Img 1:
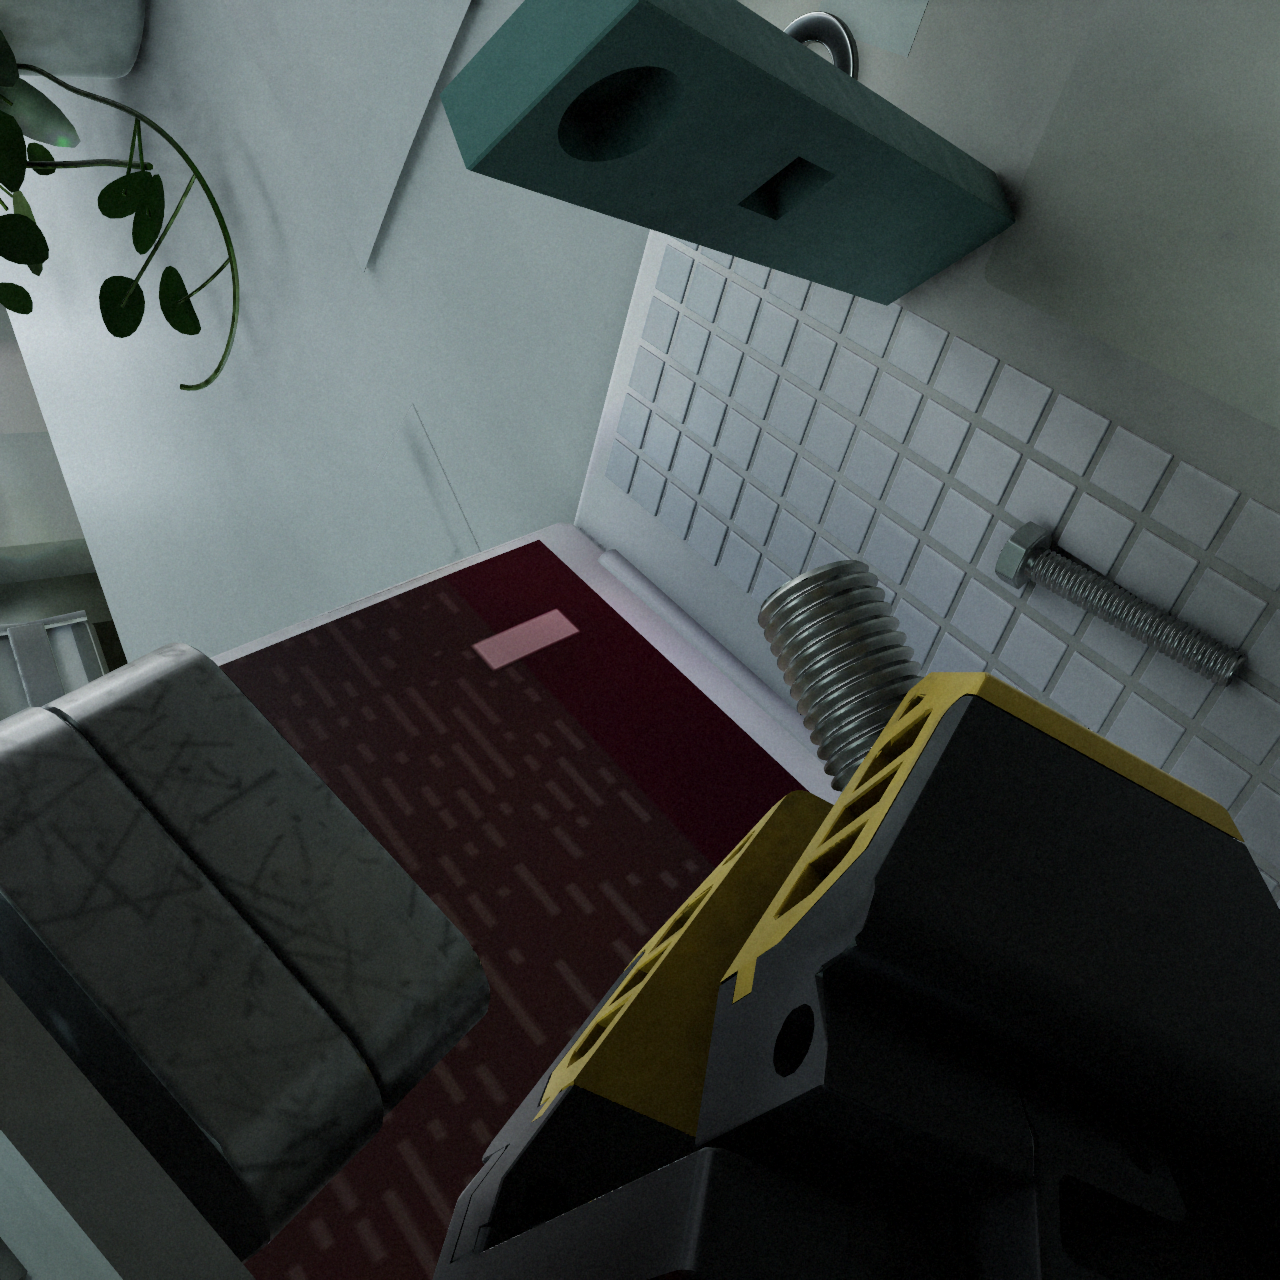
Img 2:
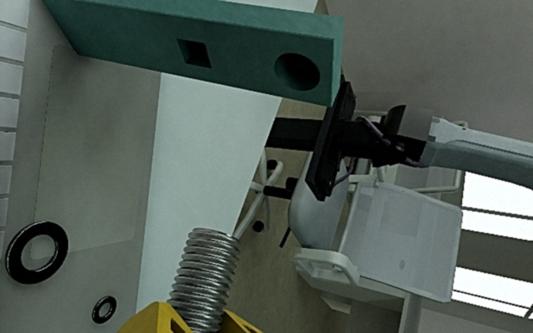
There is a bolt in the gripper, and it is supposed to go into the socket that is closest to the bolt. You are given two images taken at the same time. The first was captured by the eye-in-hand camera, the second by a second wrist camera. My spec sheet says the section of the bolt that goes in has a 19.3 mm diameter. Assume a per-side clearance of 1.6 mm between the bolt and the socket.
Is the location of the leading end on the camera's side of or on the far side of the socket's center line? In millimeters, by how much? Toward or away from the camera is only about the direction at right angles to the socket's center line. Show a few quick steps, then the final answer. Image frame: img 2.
Img 2: leading end at [217, 236], socket at [296, 72]
Img 1: leading end at [810, 588], socket at [621, 116]
Let g be the gap along the axis, d the offset away from img 2's camera, and s the offset to the right in img 2
s ≈ 0.3 mm
In img 2 it looks 62.3 mm out along the axis: 0.72 g + 0.69 d = 62.3
In img 1 it looks 0.5 mm across the axis (right is positive): 0.99 d - 0.11 s = 0.5
Solving: g = 86.0 mm, d = 0.5 mm
Answer: 0.5 mm to the far side
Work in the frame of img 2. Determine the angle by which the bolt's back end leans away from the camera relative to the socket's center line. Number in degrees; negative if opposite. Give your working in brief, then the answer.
Leading end at [217, 236]
20 mm back along its center line: [200, 293]
If it were straight, that would be at [191, 289]
The difference has a component of 0.8 px away from the camera
At about 0.51 px/mm, that's 0.8 / 0.51 = 1.6 mm
Its back end leans asin(1.6 / 20) = 5° that way, so its leading end points towards the camera
Answer: +5
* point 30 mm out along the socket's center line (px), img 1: [683, 275]
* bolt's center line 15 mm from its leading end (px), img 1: [850, 674]
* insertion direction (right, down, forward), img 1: [-0.34, -0.93, 0.15]
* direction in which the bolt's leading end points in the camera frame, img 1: [-0.35, -0.88, 0.32]
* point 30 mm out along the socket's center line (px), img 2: [273, 120]
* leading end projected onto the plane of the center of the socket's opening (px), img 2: [297, 73]
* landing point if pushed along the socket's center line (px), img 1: [623, 114]
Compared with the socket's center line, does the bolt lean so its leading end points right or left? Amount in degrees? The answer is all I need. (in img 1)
3° left
